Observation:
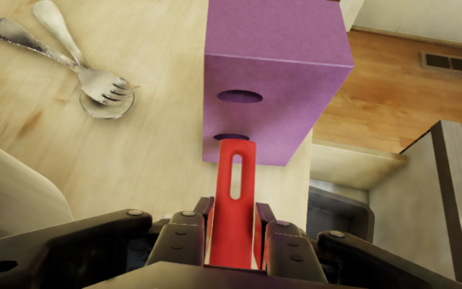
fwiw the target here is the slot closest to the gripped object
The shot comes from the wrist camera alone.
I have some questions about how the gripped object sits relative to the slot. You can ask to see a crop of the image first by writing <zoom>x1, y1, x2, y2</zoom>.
<zoom>120, 69, 340, 289</zoom>
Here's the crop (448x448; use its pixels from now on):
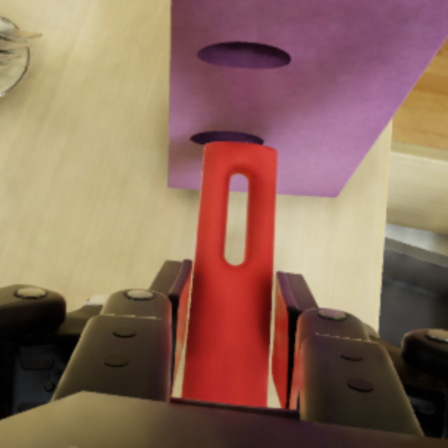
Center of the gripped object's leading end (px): (242, 144)
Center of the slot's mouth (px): (227, 139)
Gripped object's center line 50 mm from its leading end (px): (227, 320)
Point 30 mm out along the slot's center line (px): (225, 230)
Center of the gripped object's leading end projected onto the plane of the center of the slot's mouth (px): (242, 125)
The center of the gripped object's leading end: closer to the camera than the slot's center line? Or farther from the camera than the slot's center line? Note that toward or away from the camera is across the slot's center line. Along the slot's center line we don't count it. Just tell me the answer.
Closer
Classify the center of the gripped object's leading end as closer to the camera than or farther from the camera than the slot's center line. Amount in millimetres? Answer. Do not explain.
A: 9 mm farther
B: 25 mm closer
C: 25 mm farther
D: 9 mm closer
D
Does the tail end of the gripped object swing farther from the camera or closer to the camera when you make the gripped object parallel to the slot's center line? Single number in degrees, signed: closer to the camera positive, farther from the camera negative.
2
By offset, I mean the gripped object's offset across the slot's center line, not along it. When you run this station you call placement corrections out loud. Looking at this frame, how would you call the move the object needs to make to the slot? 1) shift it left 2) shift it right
1
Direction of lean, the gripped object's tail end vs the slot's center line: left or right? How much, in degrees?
Left, 4°
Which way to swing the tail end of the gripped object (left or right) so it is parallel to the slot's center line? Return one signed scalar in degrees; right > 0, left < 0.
4
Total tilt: 4°
